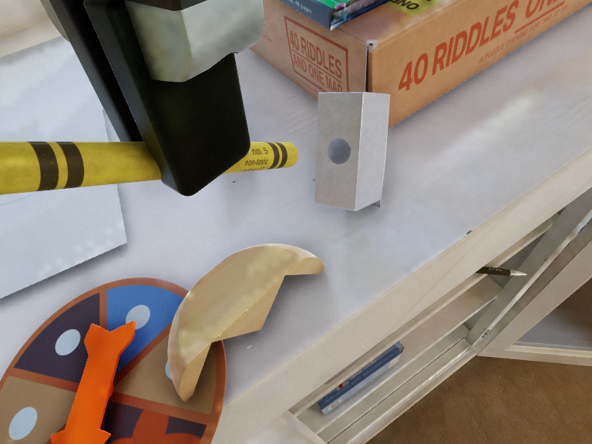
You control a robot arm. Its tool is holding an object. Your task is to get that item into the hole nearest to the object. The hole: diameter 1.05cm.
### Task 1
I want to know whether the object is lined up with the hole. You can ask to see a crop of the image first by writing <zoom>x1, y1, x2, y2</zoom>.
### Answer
<zoom>210, 40, 390, 220</zoom>
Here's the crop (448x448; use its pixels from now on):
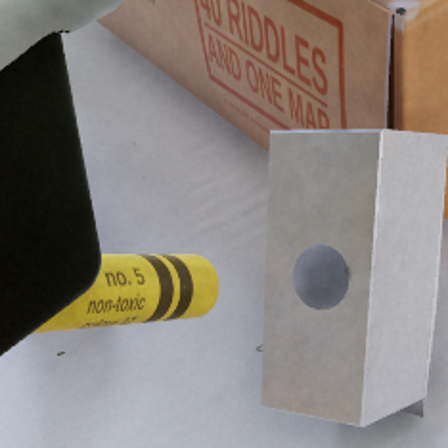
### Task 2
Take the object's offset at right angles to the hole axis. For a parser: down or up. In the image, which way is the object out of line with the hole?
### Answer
up
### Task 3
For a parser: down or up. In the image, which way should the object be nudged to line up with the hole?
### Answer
down
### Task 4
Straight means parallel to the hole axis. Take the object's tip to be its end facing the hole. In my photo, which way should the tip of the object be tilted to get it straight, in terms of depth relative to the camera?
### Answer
Toward the camera
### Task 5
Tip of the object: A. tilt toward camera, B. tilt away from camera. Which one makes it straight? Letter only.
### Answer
A
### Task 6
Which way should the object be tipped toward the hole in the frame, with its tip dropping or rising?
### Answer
rising
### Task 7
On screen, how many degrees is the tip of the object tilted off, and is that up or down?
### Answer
3.7°, down
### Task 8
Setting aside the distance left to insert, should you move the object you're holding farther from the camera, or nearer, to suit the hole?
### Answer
Farther
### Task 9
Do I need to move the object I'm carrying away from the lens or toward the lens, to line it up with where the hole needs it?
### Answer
I need to move it away from the lens.
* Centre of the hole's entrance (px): [320, 277]
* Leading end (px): [195, 286]
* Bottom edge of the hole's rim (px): [325, 309]
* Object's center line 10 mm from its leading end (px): [147, 288]
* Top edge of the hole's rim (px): [315, 244]
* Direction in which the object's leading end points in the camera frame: [0.57, -0.18, 0.80]
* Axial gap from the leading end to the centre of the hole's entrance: 34.5 mm
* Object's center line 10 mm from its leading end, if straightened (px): [146, 294]
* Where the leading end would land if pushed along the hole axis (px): [324, 265]
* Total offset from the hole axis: 2.1 mm
